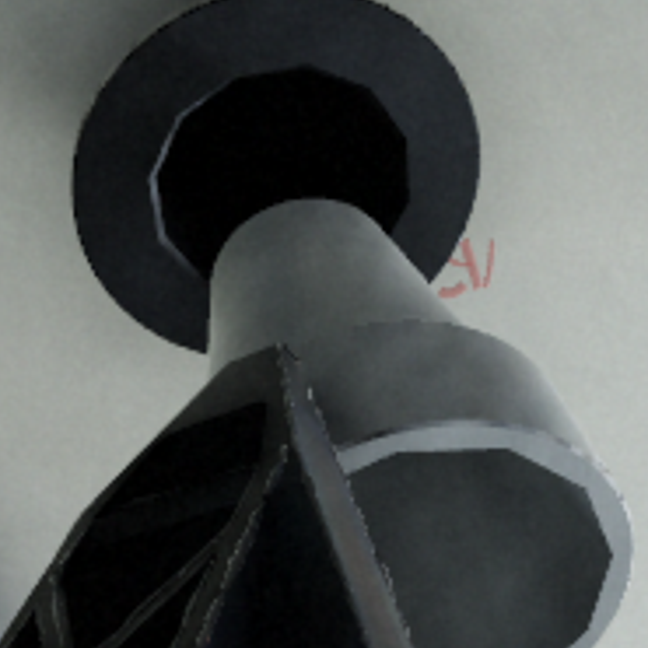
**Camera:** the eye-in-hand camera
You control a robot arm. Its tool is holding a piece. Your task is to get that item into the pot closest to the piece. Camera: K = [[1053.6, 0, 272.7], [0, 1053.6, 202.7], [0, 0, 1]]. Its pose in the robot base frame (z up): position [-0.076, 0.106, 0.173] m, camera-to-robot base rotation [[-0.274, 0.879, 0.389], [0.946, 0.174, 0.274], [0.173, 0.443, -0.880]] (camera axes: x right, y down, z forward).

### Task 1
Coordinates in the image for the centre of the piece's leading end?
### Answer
(303, 279)
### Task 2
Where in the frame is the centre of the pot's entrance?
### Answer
(282, 190)
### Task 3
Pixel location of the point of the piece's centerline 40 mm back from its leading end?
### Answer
(402, 561)
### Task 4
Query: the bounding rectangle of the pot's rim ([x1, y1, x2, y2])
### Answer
[156, 70, 404, 298]
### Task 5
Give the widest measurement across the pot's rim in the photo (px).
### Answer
253 px
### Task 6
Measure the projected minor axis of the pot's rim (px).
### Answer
222 px
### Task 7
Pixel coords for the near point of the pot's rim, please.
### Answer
(238, 79)
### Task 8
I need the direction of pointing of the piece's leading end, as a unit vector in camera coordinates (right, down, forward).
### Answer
[-0.16, -0.47, 0.87]
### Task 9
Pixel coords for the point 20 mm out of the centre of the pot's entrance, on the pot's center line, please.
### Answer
(317, 273)
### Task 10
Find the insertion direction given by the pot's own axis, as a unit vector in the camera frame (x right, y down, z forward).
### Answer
[-0.17, -0.44, 0.88]
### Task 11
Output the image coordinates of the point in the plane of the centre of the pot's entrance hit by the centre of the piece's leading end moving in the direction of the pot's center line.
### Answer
(276, 211)
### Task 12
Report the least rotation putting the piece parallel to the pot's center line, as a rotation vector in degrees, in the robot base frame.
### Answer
[0, -2, 0]
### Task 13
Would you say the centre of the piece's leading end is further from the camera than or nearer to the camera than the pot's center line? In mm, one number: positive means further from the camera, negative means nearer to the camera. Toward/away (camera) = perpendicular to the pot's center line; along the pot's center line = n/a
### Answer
2.4
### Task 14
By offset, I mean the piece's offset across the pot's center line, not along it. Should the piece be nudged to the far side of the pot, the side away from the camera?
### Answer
No
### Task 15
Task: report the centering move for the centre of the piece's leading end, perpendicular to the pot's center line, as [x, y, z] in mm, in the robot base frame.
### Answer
[-2.9, -0.1, 0.0]
